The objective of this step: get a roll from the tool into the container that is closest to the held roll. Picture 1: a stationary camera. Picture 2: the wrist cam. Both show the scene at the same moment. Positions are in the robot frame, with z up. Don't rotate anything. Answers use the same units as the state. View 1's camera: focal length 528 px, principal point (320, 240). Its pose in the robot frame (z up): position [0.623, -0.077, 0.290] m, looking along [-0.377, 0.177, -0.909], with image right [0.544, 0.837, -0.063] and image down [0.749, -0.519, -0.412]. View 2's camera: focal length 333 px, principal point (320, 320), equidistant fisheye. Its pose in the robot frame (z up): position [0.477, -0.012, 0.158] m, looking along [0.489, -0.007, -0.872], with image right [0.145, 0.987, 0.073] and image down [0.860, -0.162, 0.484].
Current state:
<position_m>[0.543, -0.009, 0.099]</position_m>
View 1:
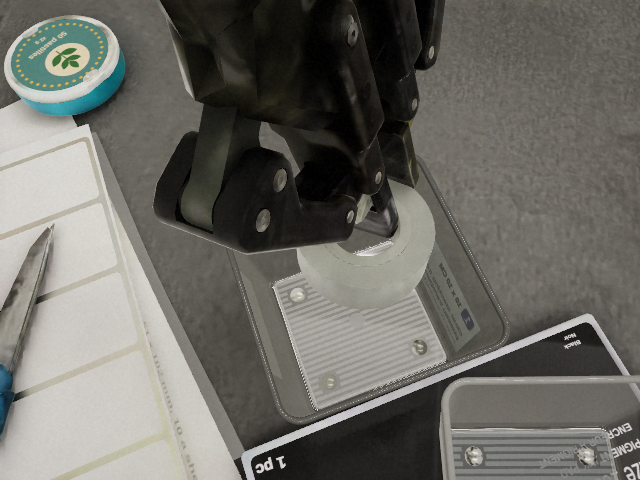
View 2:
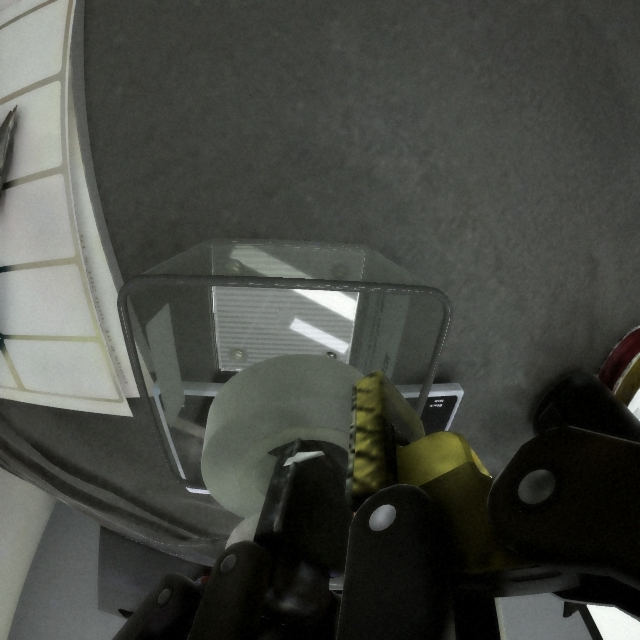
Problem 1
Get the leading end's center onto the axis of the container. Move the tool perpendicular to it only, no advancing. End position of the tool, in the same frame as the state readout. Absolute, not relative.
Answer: [0.547, -0.015, 0.099]
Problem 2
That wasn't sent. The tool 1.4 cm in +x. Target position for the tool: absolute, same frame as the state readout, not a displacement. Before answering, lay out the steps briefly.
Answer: Now at [0.543, -0.009, 0.099]
Move by [0.014, 0.000, 0.000]
x: 0.543 + 0.014 = 0.557
y: -0.009 + 0.000 = -0.009
z: 0.099 + 0.000 = 0.099
=> [0.557, -0.009, 0.099]
